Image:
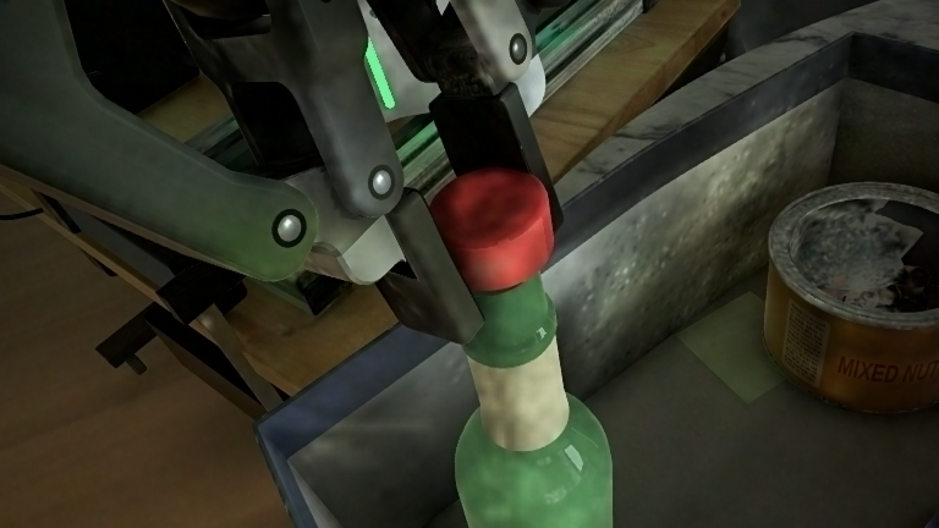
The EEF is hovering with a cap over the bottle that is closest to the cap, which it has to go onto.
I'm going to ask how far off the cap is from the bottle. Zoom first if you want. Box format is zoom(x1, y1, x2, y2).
zoom(390, 150, 580, 340)
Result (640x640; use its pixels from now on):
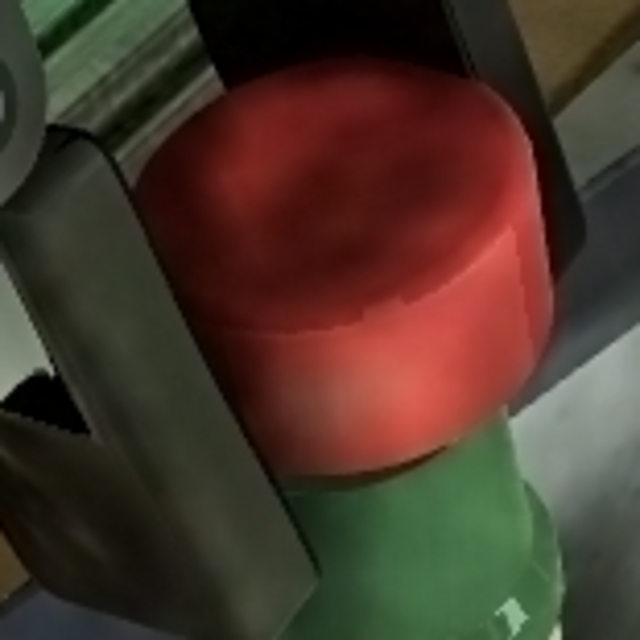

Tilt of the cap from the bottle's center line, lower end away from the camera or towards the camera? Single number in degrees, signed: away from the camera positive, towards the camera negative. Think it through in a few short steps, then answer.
If it were straight, the cap would be seen about 49° from end-on
It's seen about 47° from end-on
Its back end leans 49 - 47 = 2° towards the camera, so its lower end points away from the camera
Final answer: 2

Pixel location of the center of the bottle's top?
(339, 379)

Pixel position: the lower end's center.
(356, 328)

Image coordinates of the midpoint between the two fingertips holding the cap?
(323, 421)

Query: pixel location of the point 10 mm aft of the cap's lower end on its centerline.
(329, 215)

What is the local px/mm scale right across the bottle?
14.9

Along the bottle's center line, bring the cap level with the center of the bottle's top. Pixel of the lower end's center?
(368, 373)

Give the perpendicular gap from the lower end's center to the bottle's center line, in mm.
2.0 mm
